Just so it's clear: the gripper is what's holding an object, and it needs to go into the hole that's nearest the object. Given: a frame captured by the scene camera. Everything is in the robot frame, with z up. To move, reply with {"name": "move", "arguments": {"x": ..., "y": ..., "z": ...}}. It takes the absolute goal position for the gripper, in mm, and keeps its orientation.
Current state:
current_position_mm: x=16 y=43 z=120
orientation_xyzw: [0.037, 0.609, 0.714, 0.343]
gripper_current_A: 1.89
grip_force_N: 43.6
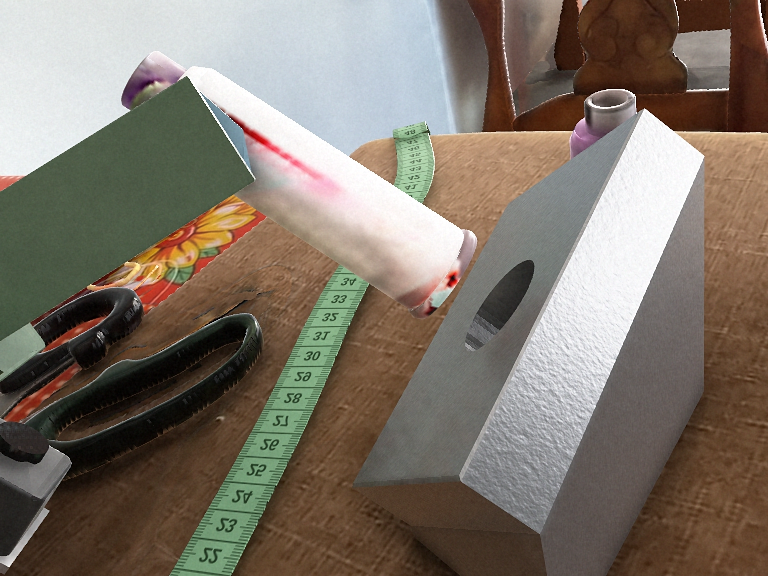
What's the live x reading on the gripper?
16 mm
